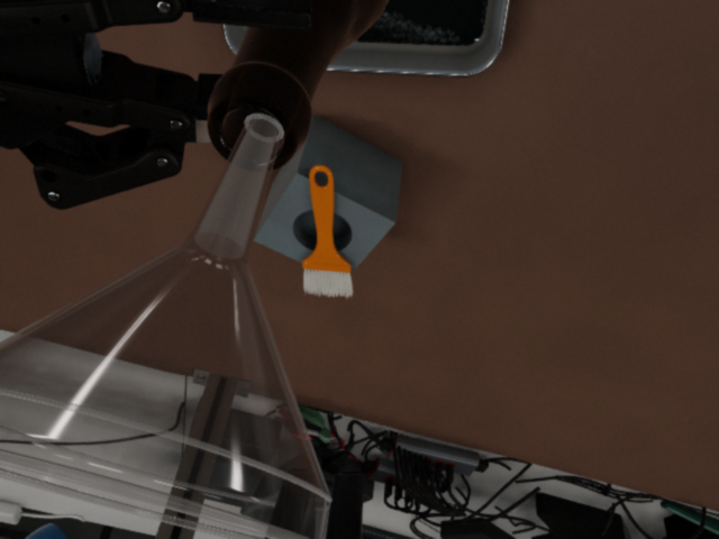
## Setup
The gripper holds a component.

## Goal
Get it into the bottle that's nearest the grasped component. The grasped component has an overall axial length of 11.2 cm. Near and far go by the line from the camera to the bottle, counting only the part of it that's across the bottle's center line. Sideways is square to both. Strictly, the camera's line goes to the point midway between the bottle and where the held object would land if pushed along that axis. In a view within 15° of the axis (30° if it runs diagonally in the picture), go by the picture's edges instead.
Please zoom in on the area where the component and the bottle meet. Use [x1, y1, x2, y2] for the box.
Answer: [150, 30, 360, 240]
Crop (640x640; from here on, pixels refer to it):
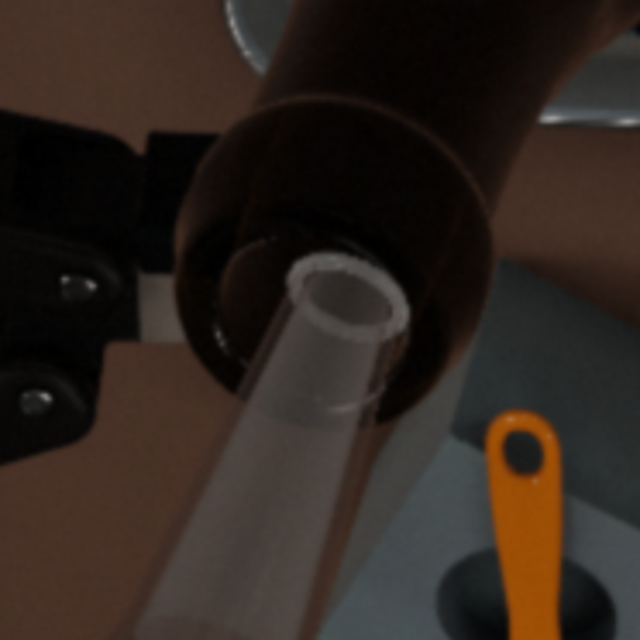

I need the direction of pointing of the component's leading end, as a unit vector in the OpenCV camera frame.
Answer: [0.23, -0.87, 0.44]

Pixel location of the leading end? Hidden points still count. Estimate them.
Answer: [350, 292]

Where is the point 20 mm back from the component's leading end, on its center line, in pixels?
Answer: [287, 453]

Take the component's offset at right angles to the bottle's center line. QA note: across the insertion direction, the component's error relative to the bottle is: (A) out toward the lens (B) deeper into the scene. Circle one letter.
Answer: A

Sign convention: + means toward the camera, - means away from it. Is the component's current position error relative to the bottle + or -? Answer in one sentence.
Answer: The error is +.

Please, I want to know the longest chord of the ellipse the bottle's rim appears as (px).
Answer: 202

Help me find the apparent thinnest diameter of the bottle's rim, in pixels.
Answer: 153

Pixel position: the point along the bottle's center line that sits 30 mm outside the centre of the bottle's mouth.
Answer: [234, 513]

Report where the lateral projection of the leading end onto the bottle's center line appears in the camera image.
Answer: [304, 338]

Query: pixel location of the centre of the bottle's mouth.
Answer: [310, 324]

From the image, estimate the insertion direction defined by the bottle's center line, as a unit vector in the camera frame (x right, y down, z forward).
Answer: [0.12, -0.73, 0.68]

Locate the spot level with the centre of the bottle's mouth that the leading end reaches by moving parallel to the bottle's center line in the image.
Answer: [355, 278]

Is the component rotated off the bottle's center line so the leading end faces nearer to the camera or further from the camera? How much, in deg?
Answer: 17° nearer

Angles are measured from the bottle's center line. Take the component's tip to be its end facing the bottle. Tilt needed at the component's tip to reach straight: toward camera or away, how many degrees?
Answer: Away, 17°

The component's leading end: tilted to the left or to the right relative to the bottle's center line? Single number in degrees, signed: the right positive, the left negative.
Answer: 0

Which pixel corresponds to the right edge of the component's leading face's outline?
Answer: [409, 317]
